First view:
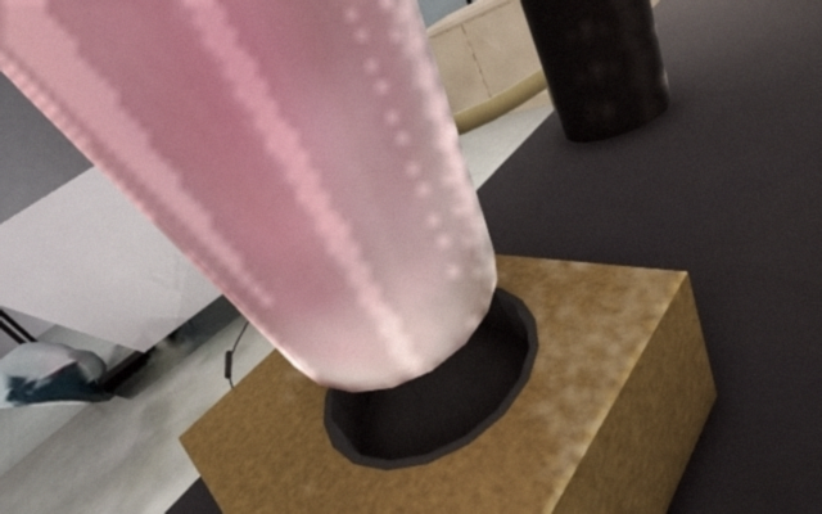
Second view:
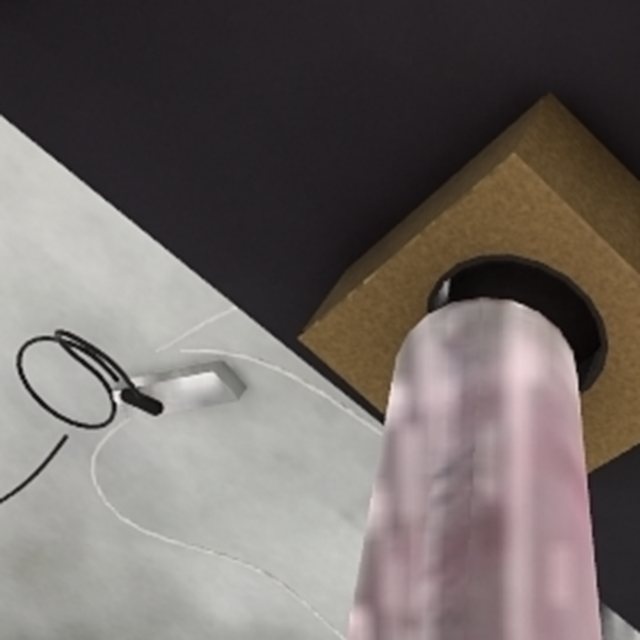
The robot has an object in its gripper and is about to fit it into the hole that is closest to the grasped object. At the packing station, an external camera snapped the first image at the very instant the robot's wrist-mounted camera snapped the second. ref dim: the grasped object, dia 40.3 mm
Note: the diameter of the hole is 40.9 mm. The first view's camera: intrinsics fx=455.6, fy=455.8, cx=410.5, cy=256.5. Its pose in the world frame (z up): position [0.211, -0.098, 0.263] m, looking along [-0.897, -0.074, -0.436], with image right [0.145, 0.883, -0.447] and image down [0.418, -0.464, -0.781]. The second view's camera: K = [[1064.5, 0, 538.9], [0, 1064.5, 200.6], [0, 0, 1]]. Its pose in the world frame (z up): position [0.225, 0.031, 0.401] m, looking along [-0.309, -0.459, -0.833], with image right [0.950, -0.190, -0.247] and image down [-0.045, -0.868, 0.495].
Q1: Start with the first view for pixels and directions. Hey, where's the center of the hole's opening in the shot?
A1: (424, 360)

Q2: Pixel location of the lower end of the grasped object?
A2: (384, 286)

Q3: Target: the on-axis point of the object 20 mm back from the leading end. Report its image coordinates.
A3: (335, 203)

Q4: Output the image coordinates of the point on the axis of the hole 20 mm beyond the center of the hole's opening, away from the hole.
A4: (374, 282)

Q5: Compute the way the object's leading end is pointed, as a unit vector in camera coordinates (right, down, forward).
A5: [0.32, 0.66, 0.68]

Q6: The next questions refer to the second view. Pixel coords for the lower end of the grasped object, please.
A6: (485, 377)

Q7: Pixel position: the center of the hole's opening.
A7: (515, 333)

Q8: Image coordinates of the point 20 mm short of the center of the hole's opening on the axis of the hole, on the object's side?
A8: (491, 388)

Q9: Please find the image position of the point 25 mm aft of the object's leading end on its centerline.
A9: (482, 446)

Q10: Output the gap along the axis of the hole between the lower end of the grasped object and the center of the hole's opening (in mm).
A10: 17 mm

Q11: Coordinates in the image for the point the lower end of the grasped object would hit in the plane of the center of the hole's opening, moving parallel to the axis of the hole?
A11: (507, 331)

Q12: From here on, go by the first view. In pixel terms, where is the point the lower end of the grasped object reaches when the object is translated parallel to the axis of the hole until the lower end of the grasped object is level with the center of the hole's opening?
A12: (426, 352)

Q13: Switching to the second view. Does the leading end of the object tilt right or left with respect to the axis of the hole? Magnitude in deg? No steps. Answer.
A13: left, 12°

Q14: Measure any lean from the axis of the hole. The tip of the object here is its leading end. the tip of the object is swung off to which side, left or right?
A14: left

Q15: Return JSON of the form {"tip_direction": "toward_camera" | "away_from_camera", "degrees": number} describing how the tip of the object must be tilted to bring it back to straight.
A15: {"tip_direction": "toward_camera", "degrees": 12}

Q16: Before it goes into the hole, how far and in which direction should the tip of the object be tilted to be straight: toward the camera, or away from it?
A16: 12° toward the camera

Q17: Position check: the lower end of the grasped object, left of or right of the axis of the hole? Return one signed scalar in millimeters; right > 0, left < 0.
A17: -2
